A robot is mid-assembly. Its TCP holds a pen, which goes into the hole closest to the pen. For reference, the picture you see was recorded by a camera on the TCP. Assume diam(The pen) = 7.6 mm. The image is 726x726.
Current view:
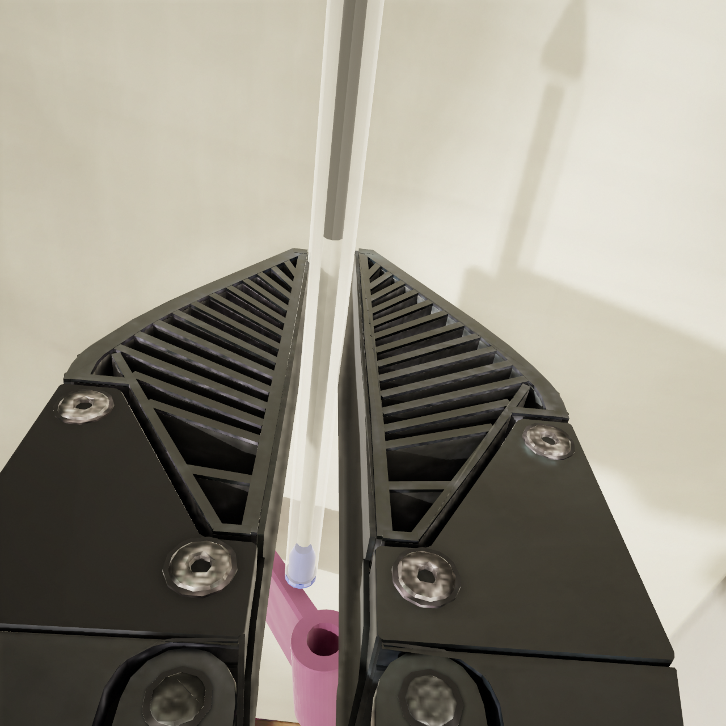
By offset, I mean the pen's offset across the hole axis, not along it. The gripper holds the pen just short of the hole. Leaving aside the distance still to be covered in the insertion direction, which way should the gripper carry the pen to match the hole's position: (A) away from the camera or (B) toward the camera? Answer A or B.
B
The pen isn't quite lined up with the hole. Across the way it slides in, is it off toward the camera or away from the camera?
away
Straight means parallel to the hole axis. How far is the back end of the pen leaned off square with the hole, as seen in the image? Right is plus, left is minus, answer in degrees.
4.8°
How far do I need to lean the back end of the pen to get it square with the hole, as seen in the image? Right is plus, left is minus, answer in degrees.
-4.8°
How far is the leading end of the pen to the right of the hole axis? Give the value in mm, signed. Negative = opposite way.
-6
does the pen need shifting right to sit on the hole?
yes
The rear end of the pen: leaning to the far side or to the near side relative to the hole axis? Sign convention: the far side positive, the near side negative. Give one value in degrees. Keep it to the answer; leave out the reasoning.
-0.5
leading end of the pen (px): (300, 577)
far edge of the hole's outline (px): (324, 622)
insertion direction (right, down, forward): [-0.03, 0.84, 0.55]
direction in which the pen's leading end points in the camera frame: [-0.12, 0.83, 0.55]
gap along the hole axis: 14 mm
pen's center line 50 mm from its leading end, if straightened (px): (294, 413)
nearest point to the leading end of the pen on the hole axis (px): (324, 603)
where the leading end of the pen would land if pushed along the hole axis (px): (301, 612)
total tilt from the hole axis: 4.8°
